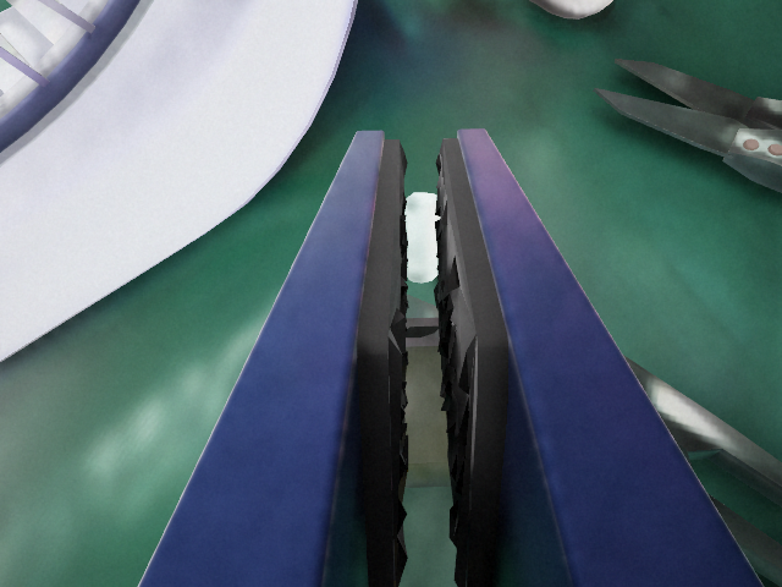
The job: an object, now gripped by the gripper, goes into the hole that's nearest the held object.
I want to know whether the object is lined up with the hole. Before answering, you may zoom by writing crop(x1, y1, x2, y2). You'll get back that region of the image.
crop(330, 160, 540, 370)
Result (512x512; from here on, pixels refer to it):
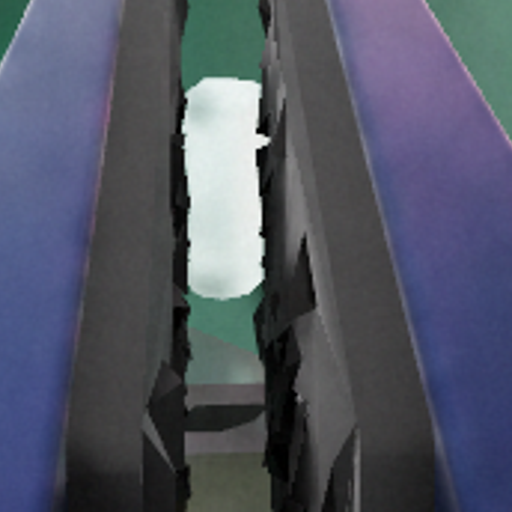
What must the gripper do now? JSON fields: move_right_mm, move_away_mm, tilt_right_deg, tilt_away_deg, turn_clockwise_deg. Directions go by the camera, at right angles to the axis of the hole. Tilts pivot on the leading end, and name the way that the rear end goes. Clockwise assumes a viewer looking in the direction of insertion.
{"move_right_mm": -0.2, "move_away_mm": 1.8, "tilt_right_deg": 0, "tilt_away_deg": 1, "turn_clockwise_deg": 0}
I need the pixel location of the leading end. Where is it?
[228, 293]
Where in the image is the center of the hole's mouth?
[225, 418]
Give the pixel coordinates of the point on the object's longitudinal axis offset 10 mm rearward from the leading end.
[227, 134]
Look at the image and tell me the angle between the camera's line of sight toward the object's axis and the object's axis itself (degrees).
63
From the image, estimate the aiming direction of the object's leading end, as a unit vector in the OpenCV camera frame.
[0.02, 0.88, 0.47]
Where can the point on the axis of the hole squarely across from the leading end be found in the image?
[224, 280]
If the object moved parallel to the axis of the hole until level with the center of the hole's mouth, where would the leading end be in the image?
[228, 432]
